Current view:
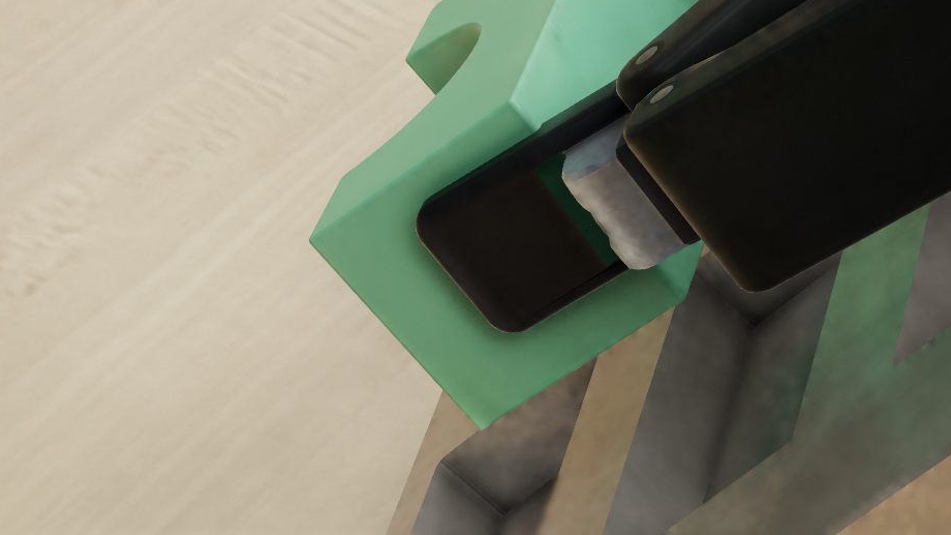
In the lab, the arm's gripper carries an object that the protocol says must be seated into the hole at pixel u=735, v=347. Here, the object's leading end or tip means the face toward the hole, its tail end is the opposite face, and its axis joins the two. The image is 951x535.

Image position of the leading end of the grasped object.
x=635, y=238
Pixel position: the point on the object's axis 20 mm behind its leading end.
x=546, y=138
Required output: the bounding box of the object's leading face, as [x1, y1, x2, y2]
[483, 54, 775, 437]
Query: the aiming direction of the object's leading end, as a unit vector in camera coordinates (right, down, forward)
[0.65, 0.72, 0.24]
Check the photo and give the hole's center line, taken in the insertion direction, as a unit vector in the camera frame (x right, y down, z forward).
[0.73, 0.64, 0.23]
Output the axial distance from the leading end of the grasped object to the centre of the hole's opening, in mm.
13.6 mm
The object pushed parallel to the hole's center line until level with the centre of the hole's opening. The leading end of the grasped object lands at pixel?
x=701, y=297
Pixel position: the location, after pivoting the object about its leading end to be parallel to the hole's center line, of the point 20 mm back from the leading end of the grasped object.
x=535, y=149
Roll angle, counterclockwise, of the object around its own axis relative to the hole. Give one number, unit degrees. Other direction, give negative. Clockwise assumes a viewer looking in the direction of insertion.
4
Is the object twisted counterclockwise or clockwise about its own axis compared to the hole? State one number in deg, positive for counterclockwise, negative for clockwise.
4
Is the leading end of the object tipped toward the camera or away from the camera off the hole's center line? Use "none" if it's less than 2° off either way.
none
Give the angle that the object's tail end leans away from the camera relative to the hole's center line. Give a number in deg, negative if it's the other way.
0
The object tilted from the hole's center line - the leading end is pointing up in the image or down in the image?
down
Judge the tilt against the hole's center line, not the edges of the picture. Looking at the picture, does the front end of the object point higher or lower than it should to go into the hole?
lower
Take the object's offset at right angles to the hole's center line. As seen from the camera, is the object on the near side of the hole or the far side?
far
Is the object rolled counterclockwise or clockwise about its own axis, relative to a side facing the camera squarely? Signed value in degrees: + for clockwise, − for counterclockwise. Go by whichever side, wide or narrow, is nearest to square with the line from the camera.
27
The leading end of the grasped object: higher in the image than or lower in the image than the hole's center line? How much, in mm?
higher, 2.1 mm
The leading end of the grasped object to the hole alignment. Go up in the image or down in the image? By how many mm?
down, 2.1 mm
